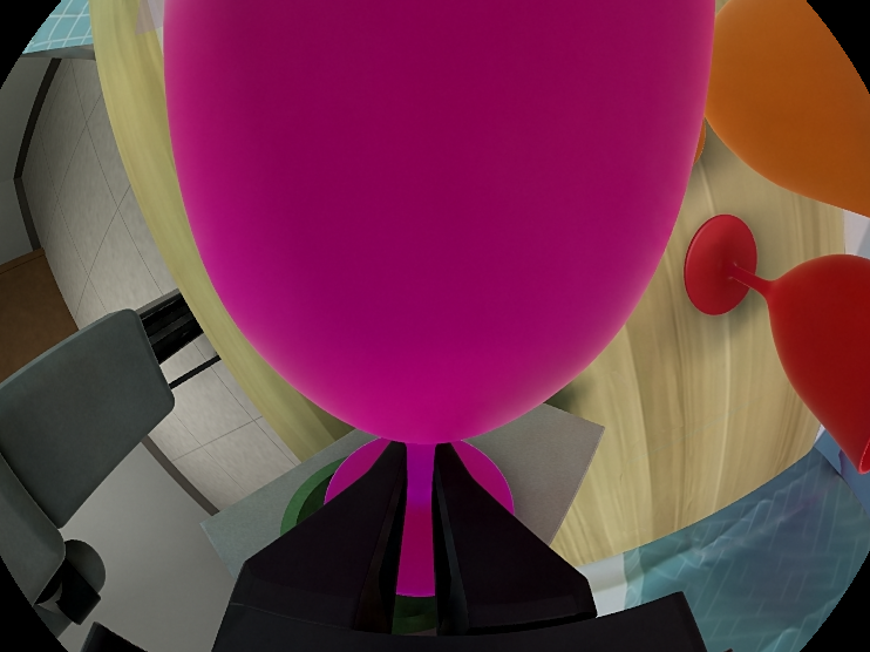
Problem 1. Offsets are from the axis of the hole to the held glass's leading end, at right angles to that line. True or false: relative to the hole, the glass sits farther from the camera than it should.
True
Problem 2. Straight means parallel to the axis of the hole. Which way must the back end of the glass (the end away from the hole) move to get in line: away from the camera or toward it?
Away from the camera
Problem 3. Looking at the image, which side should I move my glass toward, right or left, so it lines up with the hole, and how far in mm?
Left, 11.0 mm
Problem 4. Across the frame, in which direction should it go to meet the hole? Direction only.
left
